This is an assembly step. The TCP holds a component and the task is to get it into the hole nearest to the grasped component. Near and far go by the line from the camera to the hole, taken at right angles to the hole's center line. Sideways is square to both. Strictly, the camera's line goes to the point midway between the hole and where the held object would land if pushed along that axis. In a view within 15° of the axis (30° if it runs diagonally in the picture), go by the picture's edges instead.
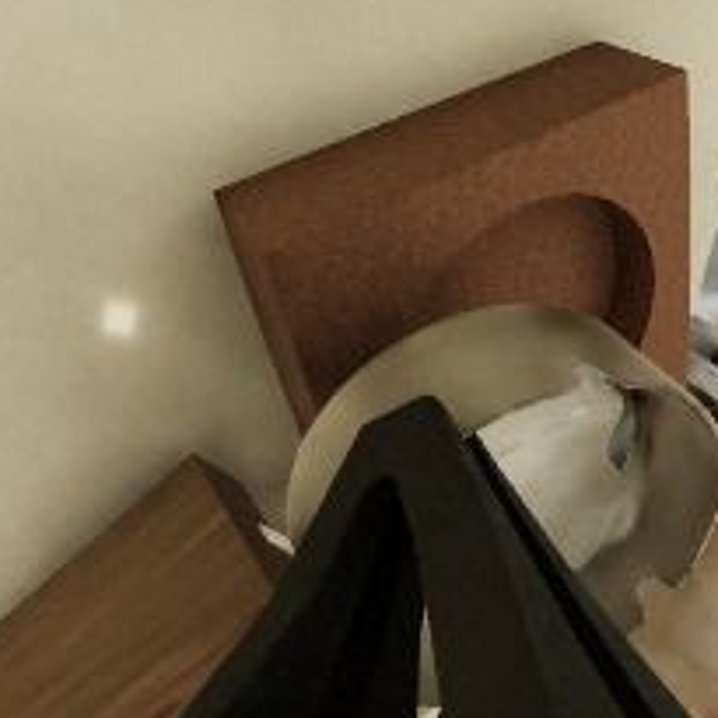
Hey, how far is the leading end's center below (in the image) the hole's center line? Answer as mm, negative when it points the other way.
29.5
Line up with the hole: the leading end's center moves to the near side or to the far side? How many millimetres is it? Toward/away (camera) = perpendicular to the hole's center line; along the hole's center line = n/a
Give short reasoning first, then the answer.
Leading end at (478, 474), hole at (534, 348)
Gap along the axis ≈ 28.0 mm
Pushed straight in, it lands at (411, 402)
Its miss has a component of 51.5 px to the near side
Scale that way ≈ 2.76 px/mm
Offset = 51.5 / 2.76 = 18.7 mm
Answer: far side, 18.7 mm
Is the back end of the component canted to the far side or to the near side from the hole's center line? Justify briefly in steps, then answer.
If it were straight, the component would be seen about 54° from end-on
It's seen about 46° from end-on
Its back end leans 54 - 46 = 8° to the near side, so its leading end points to the far side
Answer: near side
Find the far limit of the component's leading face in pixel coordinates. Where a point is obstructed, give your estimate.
(569, 546)
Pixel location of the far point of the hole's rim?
(595, 415)
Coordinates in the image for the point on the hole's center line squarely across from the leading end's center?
(607, 407)
